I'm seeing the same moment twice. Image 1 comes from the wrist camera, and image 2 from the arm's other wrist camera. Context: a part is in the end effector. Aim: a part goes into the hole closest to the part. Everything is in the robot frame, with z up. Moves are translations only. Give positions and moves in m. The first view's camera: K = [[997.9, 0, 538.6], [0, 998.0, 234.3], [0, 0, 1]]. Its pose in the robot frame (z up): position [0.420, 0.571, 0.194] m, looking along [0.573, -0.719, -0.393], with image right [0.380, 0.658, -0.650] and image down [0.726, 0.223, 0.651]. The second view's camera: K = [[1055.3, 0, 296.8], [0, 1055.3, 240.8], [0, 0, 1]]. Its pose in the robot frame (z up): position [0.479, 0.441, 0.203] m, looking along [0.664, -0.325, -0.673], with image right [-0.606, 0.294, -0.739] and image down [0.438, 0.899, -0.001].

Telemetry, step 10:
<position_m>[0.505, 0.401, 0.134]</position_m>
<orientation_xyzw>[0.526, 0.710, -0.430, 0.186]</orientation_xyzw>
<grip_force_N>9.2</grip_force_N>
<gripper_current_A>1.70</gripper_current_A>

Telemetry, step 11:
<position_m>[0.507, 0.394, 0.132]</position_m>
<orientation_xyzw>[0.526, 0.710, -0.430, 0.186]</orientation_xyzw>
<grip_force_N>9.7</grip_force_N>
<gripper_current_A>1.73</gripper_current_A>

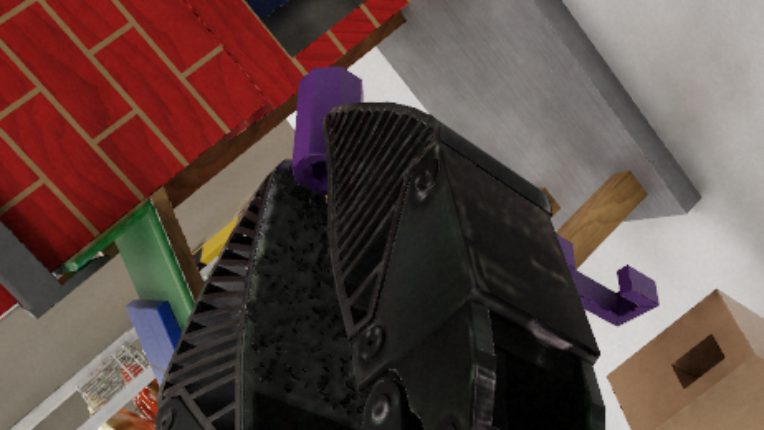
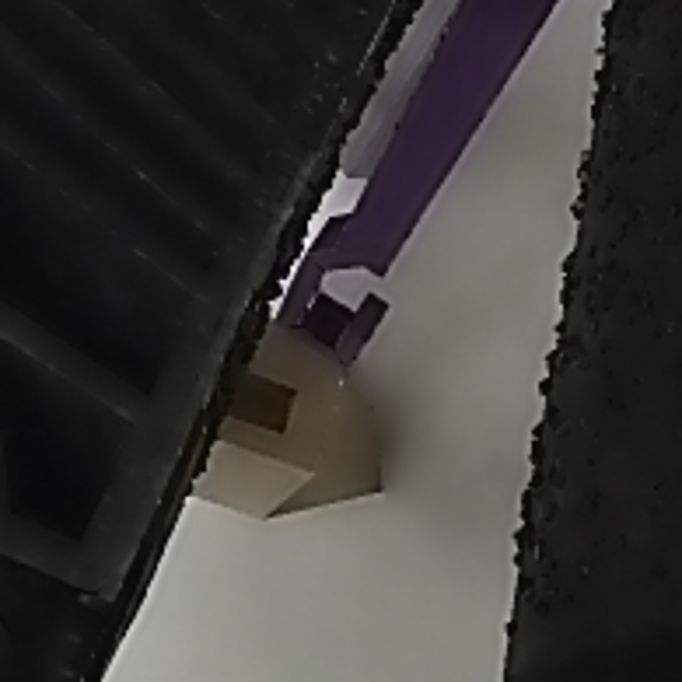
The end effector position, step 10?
[0.505, 0.401, 0.134]
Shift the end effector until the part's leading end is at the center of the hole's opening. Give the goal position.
[0.541, 0.395, 0.122]
